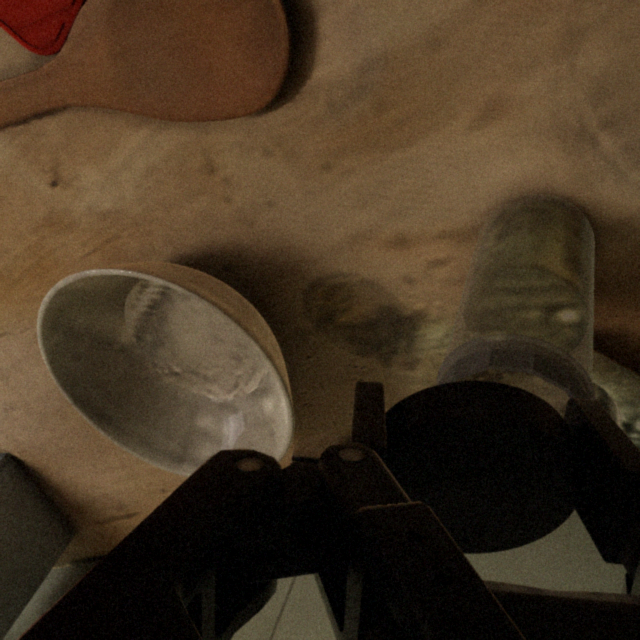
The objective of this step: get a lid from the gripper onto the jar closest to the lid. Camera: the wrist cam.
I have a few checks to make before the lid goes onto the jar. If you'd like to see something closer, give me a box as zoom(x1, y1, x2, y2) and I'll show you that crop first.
zoom(280, 190, 640, 550)
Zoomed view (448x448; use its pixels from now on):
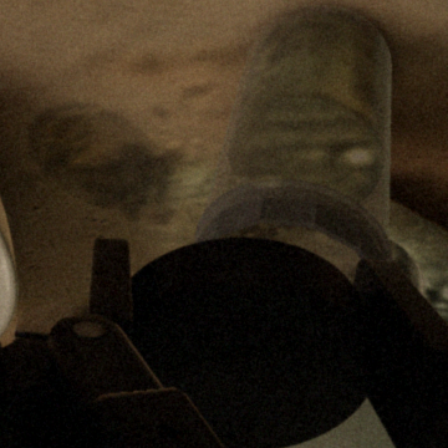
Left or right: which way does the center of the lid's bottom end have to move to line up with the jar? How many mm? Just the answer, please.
9.4 mm right
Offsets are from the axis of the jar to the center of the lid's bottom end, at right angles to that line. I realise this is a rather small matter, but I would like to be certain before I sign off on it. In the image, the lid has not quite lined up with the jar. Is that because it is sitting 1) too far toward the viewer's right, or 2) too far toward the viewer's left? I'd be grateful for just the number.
2
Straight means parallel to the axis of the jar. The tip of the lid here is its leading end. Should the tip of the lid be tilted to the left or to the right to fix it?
The tip should be tilted to the right.
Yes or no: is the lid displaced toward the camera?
Yes
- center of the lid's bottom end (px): [233, 327]
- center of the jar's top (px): [284, 289]
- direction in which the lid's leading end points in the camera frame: [0.09, -0.60, 0.79]
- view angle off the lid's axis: 49°
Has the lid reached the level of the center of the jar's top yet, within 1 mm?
no
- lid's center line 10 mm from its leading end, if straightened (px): [226, 366]
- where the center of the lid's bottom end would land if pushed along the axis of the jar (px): [250, 236]
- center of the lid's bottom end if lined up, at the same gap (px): [272, 383]
